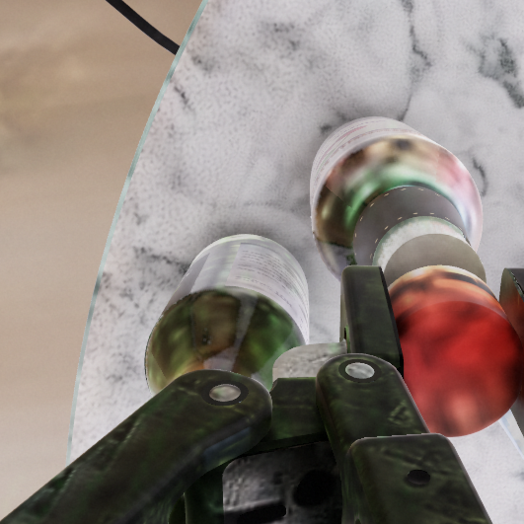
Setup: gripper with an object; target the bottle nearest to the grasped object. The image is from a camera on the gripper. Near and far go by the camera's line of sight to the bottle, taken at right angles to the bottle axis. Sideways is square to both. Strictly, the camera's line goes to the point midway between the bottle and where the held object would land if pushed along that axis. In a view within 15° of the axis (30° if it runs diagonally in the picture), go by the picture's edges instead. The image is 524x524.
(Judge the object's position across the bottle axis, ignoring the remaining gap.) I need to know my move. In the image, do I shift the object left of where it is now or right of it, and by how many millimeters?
Right of it, 4 mm
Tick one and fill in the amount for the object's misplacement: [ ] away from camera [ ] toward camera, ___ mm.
Away from camera, 4 mm
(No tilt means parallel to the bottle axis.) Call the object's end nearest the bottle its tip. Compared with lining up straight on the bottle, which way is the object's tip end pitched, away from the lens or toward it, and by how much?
Toward the lens, 4°
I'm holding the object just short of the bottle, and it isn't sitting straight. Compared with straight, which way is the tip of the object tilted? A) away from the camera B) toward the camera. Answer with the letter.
B
